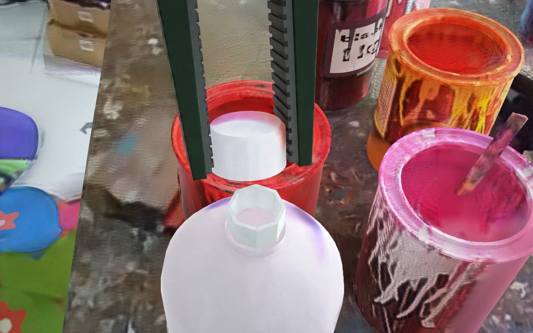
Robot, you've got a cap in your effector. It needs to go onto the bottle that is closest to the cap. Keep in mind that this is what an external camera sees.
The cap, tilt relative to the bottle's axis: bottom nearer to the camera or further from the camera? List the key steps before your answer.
If it were straight, the cap would be seen about 42° from end-on
It's seen about 63° from end-on
Its tail end leans 63 - 42 = 21° further from the camera, so its bottom points nearer to the camera
=> nearer

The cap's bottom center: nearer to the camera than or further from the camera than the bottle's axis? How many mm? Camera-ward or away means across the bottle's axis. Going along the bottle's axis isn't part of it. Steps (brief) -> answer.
Bottom at (247,163), bottle at (256,206)
Gap along the axis ≈ 19.3 mm
Pushed straight on, it lands at (247,196)
Its miss has a component of 9.6 px further from the camera
Scale that way ≈ 2.04 px/mm
Offset = 9.6 / 2.04 = 4.7 mm
=> further, 4.7 mm

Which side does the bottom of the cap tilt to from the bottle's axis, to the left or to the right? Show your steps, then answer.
Bottom at (247,163)
10 mm back along its center line: (246,138)
If it were straight, that would be at (248,144)
The difference has a component of 2.0 px to the left
At about 2.84 px/mm, that's 2.0 / 2.84 = 0.7 mm
Its tail end leans asin(0.7 / 10) = 4° that way, so its bottom points to the right
=> right

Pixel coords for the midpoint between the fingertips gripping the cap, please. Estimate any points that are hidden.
(246,152)

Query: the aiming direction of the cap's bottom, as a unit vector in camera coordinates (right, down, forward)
[0.04, 0.89, 0.46]

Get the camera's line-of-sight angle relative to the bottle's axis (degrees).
38°

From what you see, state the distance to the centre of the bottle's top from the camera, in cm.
21.1 cm

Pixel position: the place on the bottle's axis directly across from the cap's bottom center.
(257,173)
